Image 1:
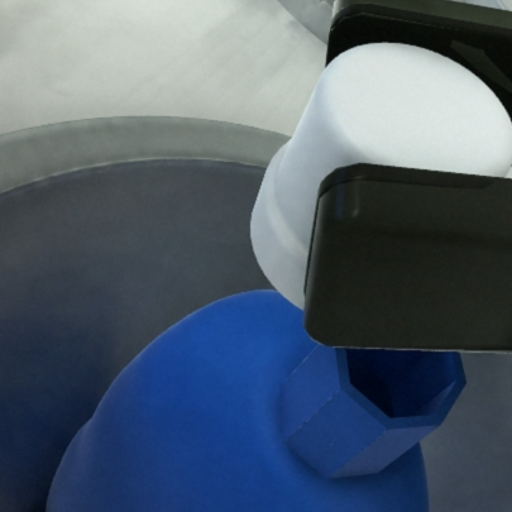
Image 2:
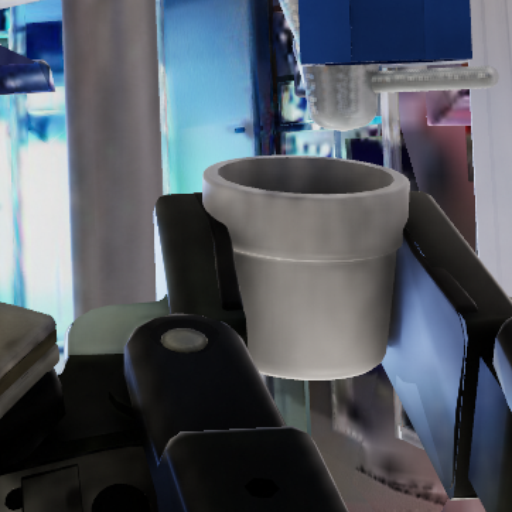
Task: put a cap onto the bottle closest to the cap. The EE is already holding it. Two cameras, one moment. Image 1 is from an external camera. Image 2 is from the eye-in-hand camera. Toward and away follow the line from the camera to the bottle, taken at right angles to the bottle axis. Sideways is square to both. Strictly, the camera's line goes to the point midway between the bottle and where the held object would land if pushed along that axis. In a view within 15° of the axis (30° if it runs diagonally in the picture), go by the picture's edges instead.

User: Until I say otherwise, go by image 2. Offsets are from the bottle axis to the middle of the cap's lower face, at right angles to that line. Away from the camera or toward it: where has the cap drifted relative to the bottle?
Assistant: Away from it
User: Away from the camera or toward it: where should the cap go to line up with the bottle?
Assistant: Toward it
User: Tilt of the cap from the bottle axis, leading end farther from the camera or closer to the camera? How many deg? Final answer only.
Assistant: 9° closer
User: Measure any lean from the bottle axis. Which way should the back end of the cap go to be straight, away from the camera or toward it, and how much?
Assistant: Toward the camera, 9 degrees.
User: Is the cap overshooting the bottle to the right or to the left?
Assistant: left
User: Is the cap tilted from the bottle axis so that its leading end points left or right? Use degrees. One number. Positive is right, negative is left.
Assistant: +5
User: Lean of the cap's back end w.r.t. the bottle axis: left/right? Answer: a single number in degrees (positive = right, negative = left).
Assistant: -5
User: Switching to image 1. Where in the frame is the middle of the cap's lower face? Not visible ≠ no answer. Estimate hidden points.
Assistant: [359, 238]
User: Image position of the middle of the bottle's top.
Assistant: [402, 357]
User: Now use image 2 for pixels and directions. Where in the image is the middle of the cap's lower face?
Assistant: [304, 174]
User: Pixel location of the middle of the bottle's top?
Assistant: [383, 63]
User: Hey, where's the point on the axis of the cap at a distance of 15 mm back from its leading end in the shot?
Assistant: [301, 291]
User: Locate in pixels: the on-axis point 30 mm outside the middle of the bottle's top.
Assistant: [396, 325]
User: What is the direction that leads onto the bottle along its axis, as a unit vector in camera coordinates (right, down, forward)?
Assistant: [-0.04, -1.00, 0.04]
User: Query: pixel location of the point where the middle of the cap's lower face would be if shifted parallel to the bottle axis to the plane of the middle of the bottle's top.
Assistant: [300, 69]
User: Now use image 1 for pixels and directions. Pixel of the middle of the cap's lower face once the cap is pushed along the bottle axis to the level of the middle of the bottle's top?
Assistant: [315, 289]
